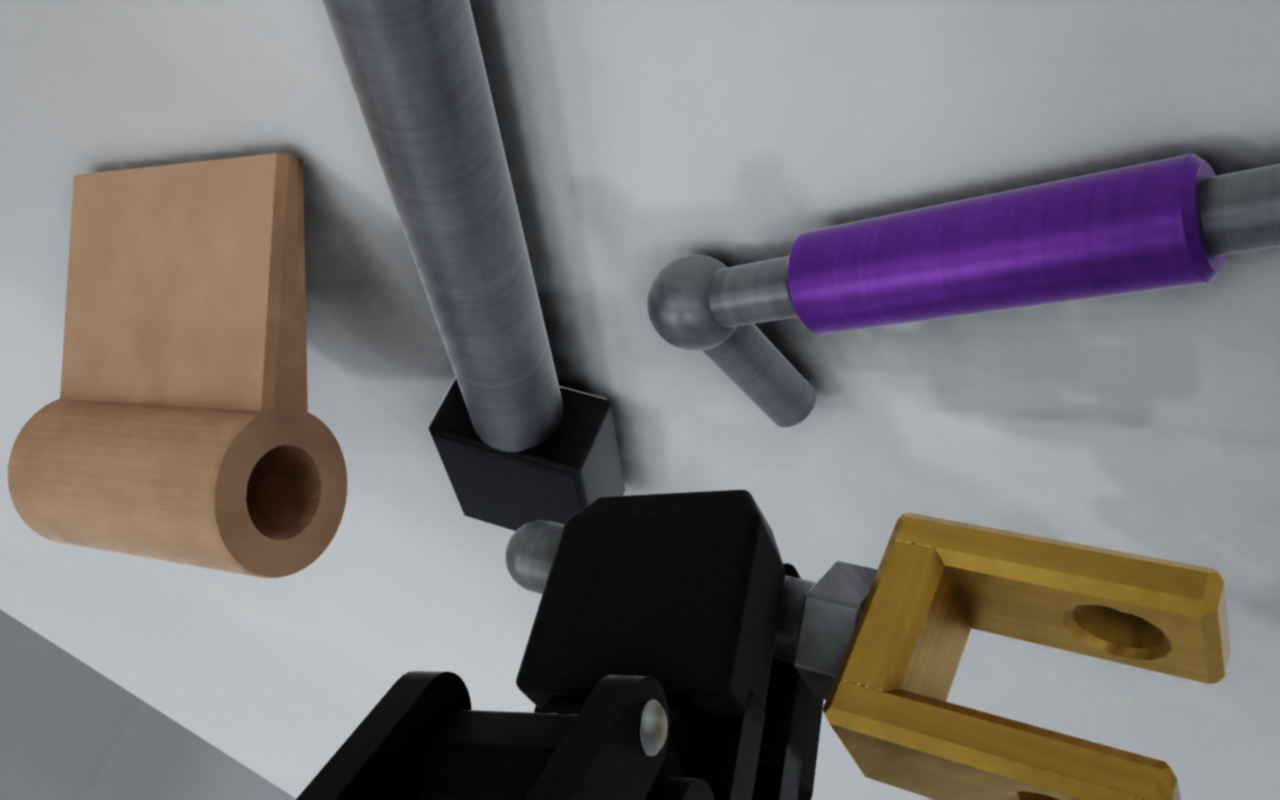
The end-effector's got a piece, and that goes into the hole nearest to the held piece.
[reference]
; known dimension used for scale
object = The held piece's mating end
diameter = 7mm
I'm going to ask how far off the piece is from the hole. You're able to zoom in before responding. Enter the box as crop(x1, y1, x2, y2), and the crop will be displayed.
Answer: crop(110, 270, 560, 720)
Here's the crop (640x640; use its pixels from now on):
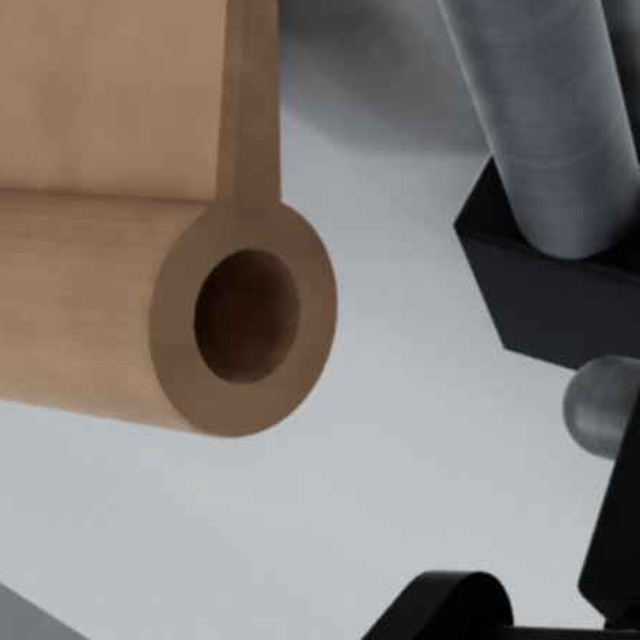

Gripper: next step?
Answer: Swing the piece's back end 5° up in the image and 2° away from the camera, pivoting on its leading end. Move the piece 3.0 mm up in the image. Then push it straight in.
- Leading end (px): [575, 397]
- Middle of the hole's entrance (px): [248, 316]
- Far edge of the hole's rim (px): [299, 323]
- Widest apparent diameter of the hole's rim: 137 px
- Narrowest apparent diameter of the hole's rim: 105 px
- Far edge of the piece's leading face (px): [600, 400]
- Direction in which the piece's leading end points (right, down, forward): [-0.82, -0.12, 0.57]
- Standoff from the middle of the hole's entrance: 33.9 mm
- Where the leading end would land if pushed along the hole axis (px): [240, 353]
